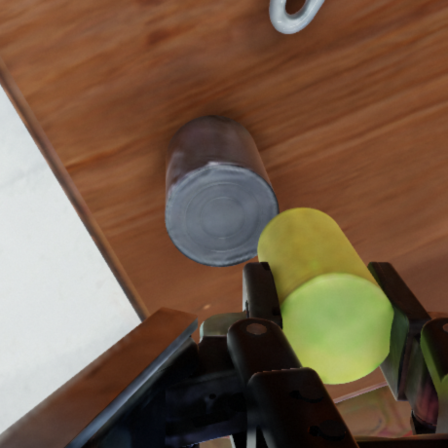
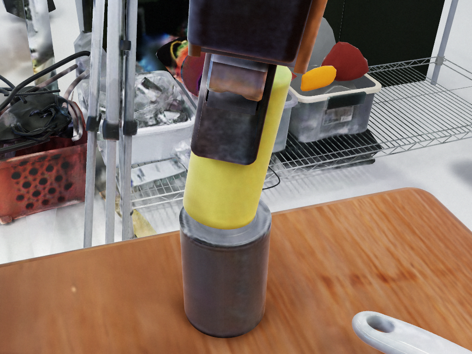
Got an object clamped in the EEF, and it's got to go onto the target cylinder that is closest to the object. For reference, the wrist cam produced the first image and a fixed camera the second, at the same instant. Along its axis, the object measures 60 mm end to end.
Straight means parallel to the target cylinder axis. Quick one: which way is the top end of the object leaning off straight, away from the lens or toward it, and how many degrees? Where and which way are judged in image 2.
Away from the lens, 3°
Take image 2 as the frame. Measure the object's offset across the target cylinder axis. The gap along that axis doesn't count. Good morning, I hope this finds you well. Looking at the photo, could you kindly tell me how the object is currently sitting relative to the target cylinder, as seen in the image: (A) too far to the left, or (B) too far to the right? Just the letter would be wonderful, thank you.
A
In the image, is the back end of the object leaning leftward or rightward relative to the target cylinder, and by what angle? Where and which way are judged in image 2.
Rightward, 10°
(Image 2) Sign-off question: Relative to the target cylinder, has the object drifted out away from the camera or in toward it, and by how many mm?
In toward the camera, 24.6 mm
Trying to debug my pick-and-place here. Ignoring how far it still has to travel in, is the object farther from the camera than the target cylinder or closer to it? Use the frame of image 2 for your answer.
Closer
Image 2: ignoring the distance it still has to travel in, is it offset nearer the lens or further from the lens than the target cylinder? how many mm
nearer the lens, 24.6 mm
